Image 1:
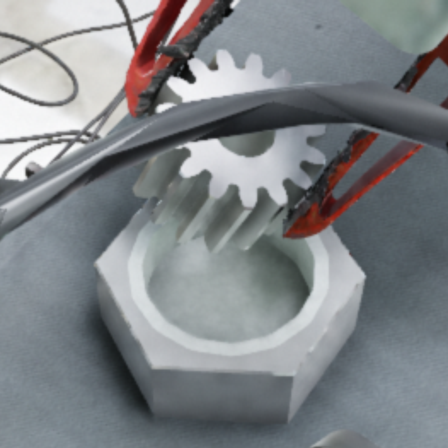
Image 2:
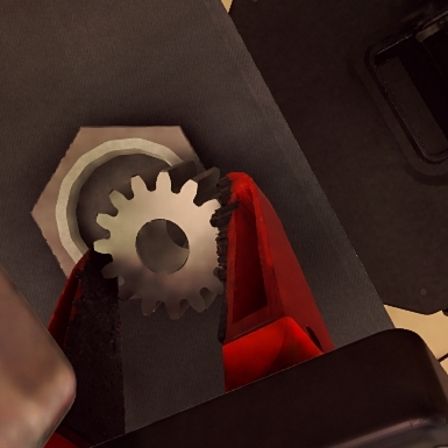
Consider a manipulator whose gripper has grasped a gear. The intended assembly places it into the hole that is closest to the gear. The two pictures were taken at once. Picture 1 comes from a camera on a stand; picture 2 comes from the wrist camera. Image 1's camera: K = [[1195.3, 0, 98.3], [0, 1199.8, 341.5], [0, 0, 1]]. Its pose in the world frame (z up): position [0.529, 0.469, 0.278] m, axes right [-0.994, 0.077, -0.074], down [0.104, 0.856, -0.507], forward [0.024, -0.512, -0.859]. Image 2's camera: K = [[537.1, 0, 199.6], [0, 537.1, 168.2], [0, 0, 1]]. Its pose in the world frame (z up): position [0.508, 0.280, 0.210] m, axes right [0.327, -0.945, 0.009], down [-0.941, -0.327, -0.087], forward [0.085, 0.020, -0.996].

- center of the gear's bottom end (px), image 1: (209, 177)
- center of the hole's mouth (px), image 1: (228, 268)
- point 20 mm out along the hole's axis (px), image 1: (229, 221)
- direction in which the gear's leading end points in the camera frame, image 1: [-0.24, 0.34, 0.91]
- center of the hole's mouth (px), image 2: (129, 211)
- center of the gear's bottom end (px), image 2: (188, 225)
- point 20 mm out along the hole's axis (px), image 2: (121, 210)
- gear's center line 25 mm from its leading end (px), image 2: (162, 246)
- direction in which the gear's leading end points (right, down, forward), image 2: [0.27, -0.13, 0.95]
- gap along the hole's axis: 11.2 mm
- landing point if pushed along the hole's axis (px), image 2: (189, 225)
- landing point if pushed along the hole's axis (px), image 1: (209, 203)
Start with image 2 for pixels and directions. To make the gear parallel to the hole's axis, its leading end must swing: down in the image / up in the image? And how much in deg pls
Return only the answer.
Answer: down, 12°
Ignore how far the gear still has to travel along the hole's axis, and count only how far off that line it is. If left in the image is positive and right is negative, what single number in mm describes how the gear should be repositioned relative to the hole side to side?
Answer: +20.2 mm
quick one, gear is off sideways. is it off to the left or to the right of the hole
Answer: to the right
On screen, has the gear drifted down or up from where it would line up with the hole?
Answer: Down
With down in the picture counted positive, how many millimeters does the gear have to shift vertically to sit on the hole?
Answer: -4.6 mm
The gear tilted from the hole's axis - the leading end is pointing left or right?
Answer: right
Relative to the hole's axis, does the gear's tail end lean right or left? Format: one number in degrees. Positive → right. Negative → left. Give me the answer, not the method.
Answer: -16
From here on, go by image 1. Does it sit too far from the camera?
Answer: Yes.
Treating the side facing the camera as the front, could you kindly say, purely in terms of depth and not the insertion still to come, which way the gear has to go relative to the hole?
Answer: Toward the front
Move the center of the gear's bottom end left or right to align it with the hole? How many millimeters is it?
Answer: right, 5.2 mm
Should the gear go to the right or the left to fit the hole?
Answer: It should go to the right.
